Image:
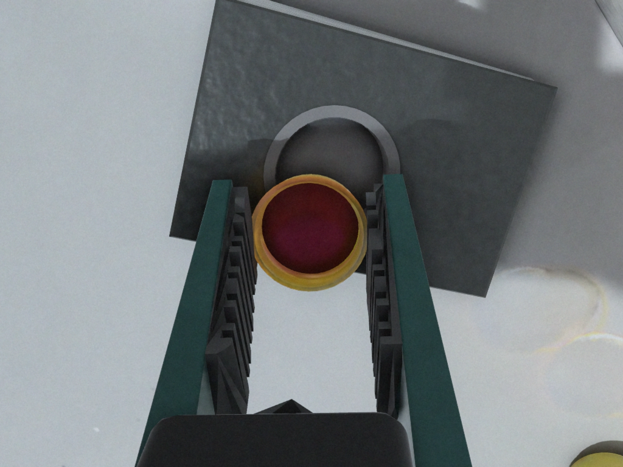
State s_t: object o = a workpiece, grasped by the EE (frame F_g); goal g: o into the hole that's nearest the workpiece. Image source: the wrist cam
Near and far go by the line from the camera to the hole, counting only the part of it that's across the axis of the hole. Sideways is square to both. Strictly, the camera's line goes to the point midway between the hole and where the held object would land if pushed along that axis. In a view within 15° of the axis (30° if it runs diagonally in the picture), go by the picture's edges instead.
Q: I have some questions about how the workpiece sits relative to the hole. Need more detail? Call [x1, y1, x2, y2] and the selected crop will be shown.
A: [150, 40, 470, 360]
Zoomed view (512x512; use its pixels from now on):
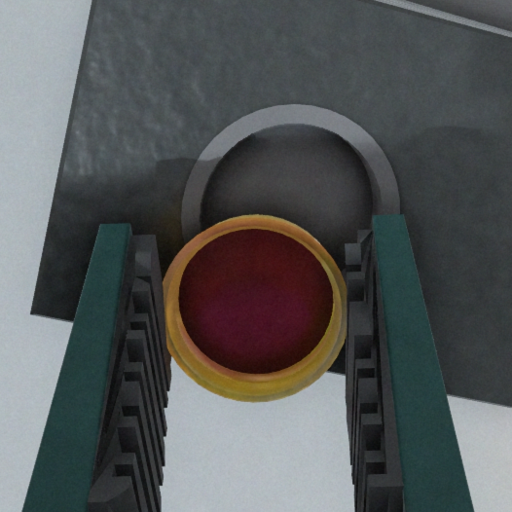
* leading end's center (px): [256, 295]
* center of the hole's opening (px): [292, 216]
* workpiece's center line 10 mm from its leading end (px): [253, 312]
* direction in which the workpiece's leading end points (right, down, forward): [0.04, -0.25, 0.97]
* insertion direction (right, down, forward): [-0.13, -0.30, 0.95]
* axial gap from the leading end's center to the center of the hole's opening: 4 mm
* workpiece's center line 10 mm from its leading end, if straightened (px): [265, 315]
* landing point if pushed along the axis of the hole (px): [253, 288]
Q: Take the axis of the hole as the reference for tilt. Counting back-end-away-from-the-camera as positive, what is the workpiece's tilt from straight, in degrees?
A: -7 degrees
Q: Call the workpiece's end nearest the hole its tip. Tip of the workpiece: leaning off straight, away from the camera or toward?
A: Away
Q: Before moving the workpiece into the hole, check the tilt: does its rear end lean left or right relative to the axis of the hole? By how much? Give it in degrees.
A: left, 7 degrees
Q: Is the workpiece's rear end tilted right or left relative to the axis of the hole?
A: left
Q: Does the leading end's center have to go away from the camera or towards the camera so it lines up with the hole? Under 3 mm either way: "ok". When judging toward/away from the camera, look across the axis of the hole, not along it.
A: towards
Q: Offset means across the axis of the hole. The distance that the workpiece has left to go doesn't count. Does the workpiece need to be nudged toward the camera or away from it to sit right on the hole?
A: Toward it
